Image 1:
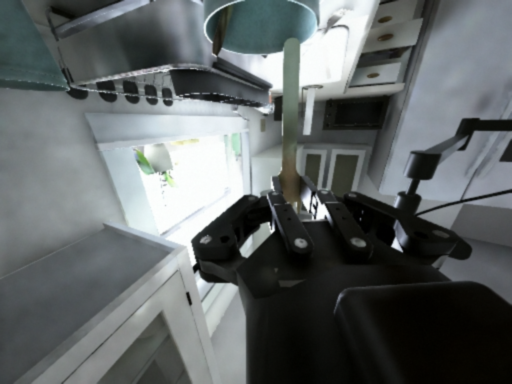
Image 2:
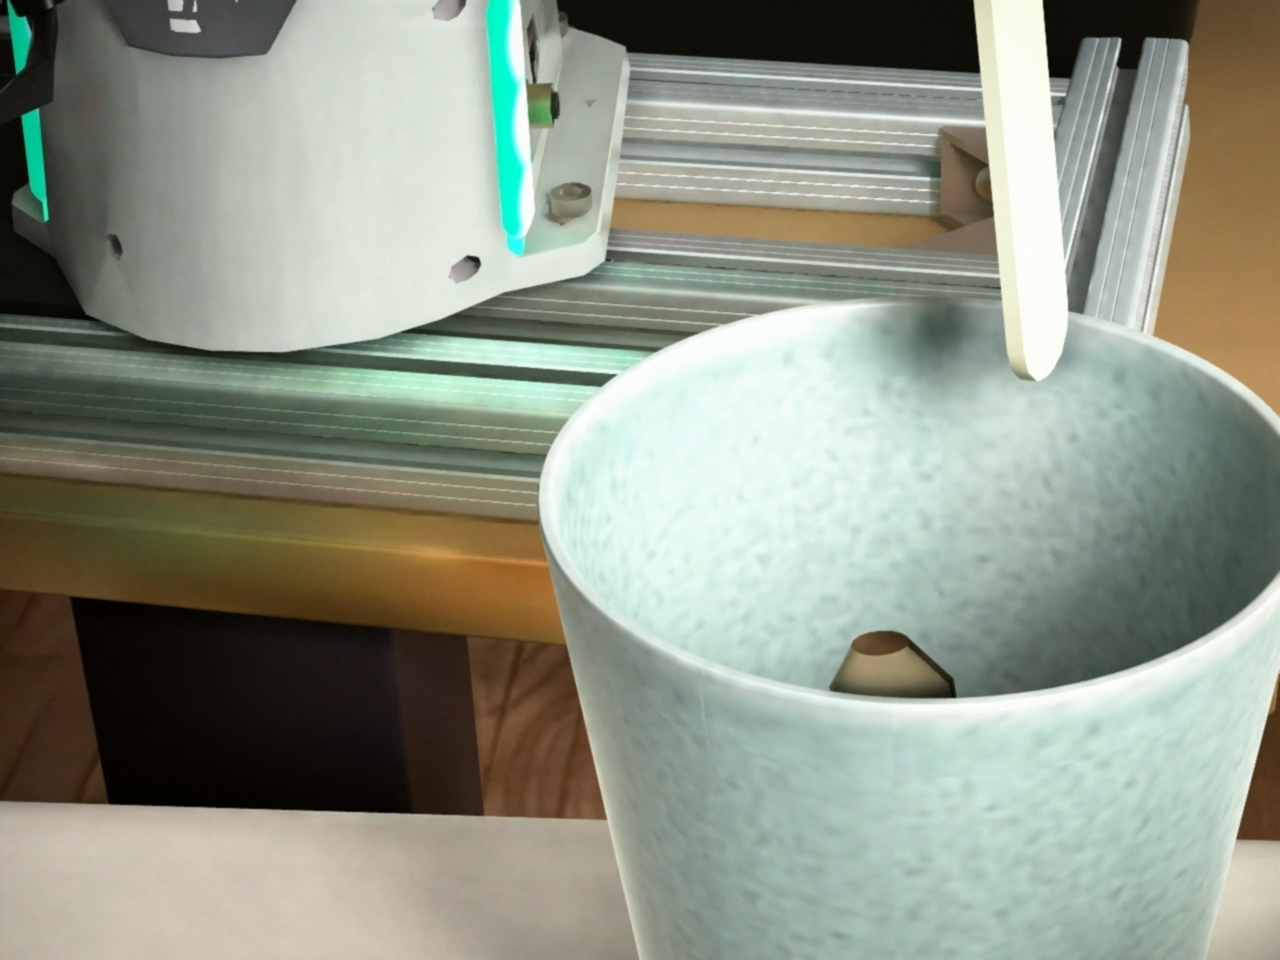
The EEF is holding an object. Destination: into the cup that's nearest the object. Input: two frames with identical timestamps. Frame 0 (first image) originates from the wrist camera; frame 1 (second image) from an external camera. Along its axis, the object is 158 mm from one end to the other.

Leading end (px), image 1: [292, 38]
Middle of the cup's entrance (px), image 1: [260, 34]
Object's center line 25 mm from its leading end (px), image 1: [291, 73]
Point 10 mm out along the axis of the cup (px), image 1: [261, 50]
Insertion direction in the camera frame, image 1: [-0.02, -0.92, -0.39]
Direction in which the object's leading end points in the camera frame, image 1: [-0.03, -0.96, -0.28]
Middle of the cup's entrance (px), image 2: [922, 478]
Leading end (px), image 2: [1041, 372]
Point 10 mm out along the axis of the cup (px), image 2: [922, 403]
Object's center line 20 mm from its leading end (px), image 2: [1028, 220]
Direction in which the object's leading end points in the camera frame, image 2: [0.14, 0.88, 0.46]
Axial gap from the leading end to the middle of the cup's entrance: 1.7 mm
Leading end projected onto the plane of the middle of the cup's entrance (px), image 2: [1041, 384]
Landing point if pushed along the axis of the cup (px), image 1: [292, 35]

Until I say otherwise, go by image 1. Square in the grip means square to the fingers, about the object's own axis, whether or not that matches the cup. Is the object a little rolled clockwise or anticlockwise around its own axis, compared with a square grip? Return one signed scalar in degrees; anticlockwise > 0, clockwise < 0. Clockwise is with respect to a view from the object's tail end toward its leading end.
1

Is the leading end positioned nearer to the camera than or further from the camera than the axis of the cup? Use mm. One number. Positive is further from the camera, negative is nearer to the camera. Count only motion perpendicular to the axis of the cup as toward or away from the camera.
6.3

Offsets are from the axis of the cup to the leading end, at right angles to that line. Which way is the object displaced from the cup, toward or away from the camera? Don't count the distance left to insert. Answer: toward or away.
away

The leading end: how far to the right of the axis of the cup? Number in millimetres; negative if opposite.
25.5

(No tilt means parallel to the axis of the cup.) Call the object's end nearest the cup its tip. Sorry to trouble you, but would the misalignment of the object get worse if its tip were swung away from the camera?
Yes

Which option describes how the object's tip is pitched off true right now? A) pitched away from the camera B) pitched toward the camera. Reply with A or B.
A

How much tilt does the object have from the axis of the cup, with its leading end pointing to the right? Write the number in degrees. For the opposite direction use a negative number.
-1

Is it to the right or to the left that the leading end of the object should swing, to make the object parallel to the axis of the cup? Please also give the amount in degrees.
1° right

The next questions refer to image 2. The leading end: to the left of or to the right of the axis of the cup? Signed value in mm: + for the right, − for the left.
13.8

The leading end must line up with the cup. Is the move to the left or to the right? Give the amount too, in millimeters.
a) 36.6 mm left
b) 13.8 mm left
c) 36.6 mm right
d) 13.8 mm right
b
